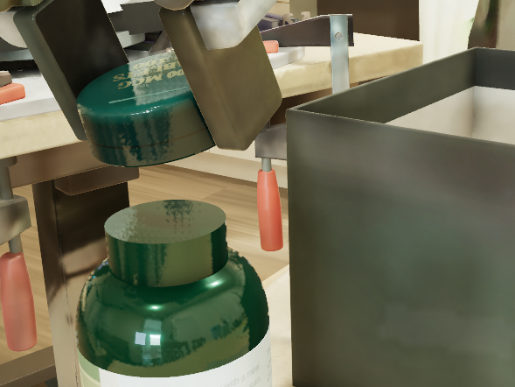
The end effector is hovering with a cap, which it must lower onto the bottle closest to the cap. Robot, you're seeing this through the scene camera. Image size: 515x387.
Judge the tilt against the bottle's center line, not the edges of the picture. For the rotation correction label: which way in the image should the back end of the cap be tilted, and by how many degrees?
Right, 12°
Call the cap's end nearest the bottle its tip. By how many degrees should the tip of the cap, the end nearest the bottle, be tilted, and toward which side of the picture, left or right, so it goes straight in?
12° to the left
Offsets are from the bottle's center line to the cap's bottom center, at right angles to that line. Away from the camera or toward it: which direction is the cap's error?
Away from the camera.
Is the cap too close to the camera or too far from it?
Too far
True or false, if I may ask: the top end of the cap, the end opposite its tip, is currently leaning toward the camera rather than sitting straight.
True
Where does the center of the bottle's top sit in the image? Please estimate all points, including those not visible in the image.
(165, 220)
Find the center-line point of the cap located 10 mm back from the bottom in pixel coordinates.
(160, 92)
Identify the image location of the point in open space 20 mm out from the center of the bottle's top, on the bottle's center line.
(159, 144)
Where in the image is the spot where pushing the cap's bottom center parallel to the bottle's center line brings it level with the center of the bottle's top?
(178, 216)
